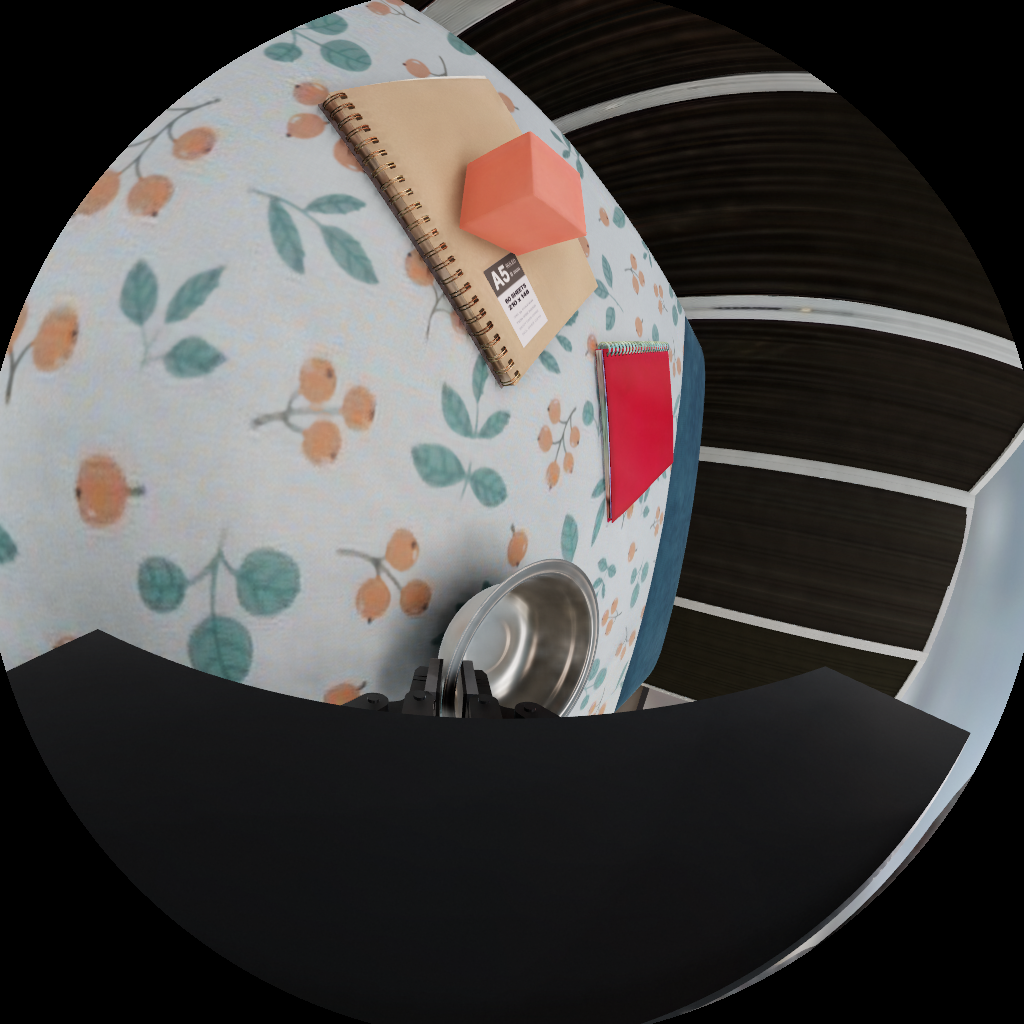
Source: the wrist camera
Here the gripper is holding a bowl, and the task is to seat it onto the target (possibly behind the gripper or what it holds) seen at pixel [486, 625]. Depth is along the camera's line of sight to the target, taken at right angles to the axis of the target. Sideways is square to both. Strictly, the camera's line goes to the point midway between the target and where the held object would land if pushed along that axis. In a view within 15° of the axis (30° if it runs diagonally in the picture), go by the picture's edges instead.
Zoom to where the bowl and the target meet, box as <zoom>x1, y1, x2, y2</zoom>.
<zoom>220, 340, 760, 880</zoom>
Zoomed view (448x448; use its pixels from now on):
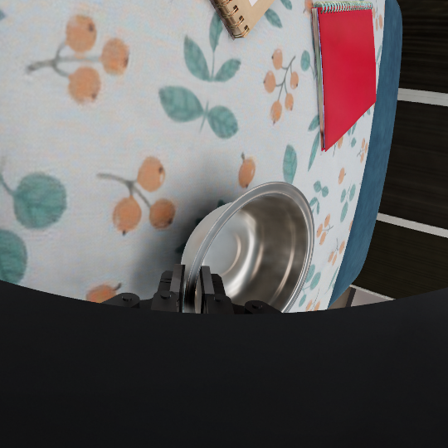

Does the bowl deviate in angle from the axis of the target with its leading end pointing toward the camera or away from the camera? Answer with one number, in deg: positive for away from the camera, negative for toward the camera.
+6.6

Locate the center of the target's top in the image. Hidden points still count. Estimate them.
(221, 236)

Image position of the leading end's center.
(220, 253)

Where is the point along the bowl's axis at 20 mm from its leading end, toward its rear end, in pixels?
(237, 262)

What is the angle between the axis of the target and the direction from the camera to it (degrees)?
53.2

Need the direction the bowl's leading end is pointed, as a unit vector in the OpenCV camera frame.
[-0.71, -0.08, 0.70]

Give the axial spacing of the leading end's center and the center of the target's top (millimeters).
6.5

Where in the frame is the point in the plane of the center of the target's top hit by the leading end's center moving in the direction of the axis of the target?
(214, 250)
